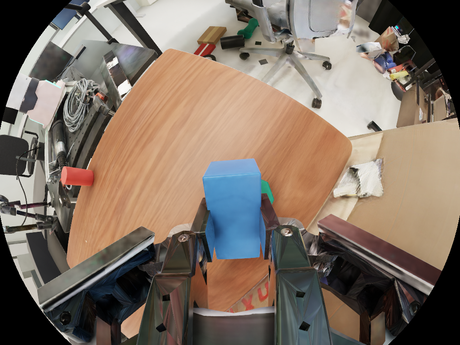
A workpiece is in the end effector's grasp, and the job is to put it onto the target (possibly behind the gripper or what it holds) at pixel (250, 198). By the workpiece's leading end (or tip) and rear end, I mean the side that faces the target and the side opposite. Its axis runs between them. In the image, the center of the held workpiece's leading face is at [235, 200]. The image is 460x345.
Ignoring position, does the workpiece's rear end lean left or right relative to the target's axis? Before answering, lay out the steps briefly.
Leading end at [235, 200]
20 mm back along its center line: [235, 215]
If it were straight, that would be at [231, 202]
The difference has a component of 4.1 px right
At about 1.65 px/mm, that's 4.1 / 1.65 = 2.5 mm
Its rear end leans asin(2.5 / 20) = 7° that way, so its leading end points left
Final answer: Right
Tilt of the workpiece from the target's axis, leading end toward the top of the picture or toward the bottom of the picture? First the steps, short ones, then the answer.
Leading end at [235, 200]
20 mm back along its center line: [235, 215]
If it were straight, that would be at [231, 202]
The difference has a component of 13.5 px toward the bottom of the picture
At about 1.64 px/mm, that's 13.5 / 1.64 = 8.2 mm
Its rear end leans asin(8.2 / 20) = 24° that way, so its leading end points toward the top of the picture
Final answer: Up
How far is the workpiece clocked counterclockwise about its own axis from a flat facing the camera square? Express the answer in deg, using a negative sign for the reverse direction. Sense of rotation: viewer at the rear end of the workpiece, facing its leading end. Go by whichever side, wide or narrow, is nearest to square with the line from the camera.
+3
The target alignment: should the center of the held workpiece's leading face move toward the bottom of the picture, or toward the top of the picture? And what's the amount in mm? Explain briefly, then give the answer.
Leading end at [235, 200], target at [250, 198]
Gap along the axis ≈ 19.3 mm
Pushed straight on, it lands at [238, 198]
Its miss has a component of 0.3 px toward the top of the picture
Scale that way ≈ 1.2 px/mm
Offset = 0.3 / 1.2 = 0.2 mm
Final answer: Down, 0.2 mm
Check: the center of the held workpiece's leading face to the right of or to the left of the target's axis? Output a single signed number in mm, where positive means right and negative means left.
-9.8
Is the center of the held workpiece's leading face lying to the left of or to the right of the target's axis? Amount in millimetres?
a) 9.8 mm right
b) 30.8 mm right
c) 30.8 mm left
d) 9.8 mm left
d
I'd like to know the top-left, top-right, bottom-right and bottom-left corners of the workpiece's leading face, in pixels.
[210, 161], [254, 158], [255, 230], [220, 232]
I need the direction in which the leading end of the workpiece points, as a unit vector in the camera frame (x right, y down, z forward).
[0.03, -0.32, 0.95]
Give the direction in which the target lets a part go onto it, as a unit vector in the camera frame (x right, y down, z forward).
[0.17, 0.09, 0.98]
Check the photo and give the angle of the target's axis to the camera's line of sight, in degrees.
5°
